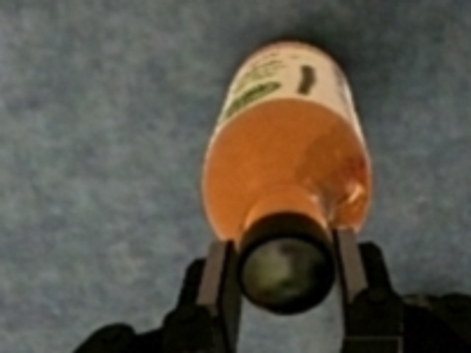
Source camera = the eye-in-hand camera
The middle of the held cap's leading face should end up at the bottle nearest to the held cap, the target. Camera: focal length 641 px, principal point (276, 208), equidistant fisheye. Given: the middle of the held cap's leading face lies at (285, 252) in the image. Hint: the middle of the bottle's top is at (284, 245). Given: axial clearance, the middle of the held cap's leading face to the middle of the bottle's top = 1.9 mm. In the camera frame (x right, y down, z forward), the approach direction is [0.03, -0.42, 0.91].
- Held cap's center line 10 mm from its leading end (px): (285, 268)
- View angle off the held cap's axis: 30 deg
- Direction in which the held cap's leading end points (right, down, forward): [0.03, -0.43, 0.90]
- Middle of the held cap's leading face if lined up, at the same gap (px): (284, 247)
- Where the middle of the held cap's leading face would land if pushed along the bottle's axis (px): (285, 249)
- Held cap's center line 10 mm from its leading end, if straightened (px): (285, 268)
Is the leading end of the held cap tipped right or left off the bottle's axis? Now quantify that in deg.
0 deg
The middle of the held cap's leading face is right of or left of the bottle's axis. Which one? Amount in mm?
Right, 0.4 mm
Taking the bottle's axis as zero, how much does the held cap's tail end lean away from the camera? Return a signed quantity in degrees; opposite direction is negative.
1
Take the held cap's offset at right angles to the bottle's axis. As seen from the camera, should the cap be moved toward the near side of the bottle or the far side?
near
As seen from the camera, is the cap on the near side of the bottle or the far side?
far
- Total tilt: 1 deg
